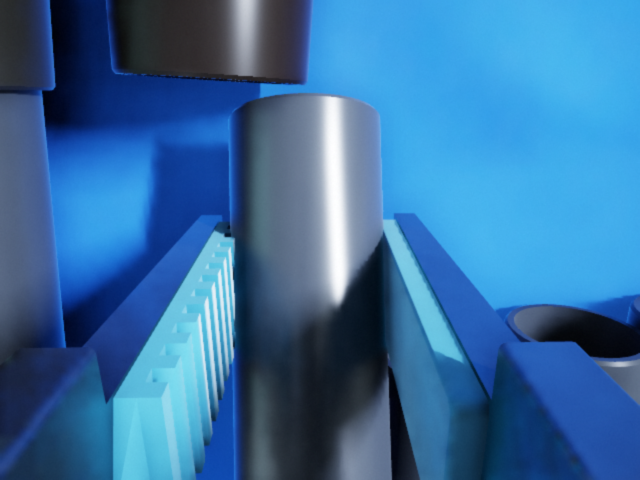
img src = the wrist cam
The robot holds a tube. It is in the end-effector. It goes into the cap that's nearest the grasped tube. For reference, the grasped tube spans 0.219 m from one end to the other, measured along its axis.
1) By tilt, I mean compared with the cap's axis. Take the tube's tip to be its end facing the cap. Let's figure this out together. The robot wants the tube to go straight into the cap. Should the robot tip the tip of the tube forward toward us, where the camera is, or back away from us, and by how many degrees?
Forward toward us, 19 degrees.
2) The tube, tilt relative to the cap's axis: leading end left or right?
Left
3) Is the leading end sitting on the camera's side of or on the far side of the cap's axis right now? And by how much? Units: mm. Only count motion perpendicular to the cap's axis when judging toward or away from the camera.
Far side, 2.4 mm
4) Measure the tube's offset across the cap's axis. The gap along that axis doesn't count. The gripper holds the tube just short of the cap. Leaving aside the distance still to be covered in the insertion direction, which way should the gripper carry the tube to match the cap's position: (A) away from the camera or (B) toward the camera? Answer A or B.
B
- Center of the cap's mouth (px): (214, 78)
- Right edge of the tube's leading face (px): (377, 119)
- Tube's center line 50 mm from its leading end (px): (311, 422)
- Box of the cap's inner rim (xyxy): [125, 71, 294, 83]
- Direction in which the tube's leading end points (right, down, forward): [-0.03, -1.00, 0.05]
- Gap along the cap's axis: 5.4 mm
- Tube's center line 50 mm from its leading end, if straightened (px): (292, 381)
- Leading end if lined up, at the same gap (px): (214, 113)
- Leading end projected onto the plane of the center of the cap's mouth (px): (306, 84)
